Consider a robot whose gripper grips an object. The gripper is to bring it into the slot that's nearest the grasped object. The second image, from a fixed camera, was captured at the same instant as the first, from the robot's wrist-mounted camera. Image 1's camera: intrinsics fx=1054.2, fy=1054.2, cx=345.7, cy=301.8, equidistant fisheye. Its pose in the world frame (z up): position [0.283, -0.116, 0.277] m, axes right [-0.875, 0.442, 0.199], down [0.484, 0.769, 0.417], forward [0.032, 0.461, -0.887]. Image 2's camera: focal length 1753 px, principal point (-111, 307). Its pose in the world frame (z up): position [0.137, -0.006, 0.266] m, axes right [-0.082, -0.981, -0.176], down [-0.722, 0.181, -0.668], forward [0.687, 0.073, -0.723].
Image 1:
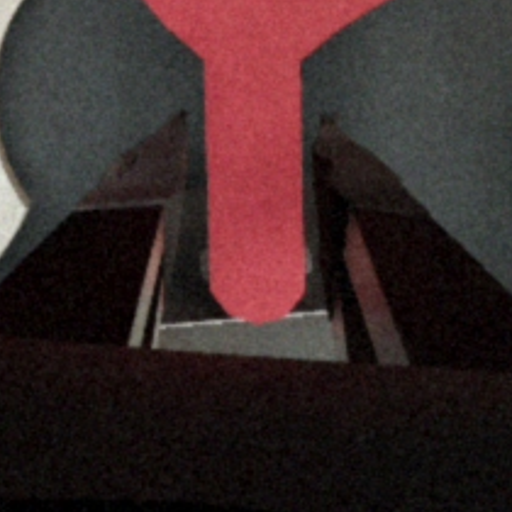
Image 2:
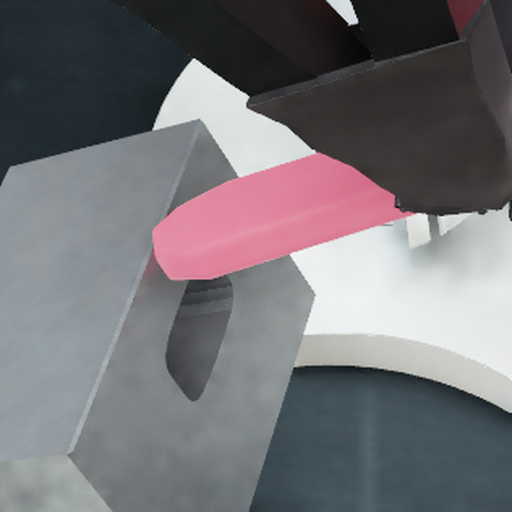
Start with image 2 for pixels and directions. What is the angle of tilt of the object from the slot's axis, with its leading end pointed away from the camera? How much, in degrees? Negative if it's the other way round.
3.2
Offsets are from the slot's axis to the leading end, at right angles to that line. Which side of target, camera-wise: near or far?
Near.
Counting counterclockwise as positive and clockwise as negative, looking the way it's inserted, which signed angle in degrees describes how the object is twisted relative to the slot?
-9.1°
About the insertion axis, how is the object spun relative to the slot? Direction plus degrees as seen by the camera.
CW 9.1°
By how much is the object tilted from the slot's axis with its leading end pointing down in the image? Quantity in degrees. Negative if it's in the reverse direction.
3.1
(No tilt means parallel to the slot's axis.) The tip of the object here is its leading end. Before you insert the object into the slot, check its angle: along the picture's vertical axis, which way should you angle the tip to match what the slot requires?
Up
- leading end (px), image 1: (254, 310)
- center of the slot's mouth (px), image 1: (255, 261)
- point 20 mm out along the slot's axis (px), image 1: (258, 192)
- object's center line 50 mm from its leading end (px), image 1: (265, 134)
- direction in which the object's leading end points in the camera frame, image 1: [-0.10, 0.57, 0.82]
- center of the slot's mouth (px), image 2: (200, 325)
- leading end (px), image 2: (165, 243)
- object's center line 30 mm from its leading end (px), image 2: (357, 191)
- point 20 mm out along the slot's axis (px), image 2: (328, 304)
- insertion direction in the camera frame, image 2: [-0.74, 0.15, 0.65]
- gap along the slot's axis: 2 mm
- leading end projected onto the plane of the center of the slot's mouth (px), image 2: (156, 245)
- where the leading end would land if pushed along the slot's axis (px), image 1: (254, 315)
